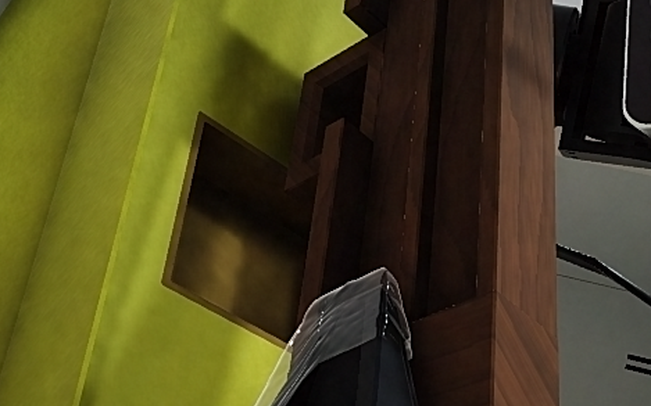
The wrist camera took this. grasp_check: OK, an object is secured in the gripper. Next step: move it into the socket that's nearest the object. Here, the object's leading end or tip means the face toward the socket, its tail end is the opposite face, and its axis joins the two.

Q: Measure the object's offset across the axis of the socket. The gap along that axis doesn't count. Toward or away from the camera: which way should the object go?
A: Toward the camera

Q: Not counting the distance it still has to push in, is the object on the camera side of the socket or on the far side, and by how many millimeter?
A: On the far side, 24.4 mm.

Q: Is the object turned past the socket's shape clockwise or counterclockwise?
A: clockwise

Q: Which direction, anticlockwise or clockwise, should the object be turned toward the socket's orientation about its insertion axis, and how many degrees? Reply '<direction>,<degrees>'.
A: anticlockwise,3

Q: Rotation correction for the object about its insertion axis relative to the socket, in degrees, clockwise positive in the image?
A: -3

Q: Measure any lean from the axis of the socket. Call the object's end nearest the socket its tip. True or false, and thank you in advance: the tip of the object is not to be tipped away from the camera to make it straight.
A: False

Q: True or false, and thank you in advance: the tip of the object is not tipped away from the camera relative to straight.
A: True

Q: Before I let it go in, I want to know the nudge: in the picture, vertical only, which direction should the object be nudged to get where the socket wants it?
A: Down
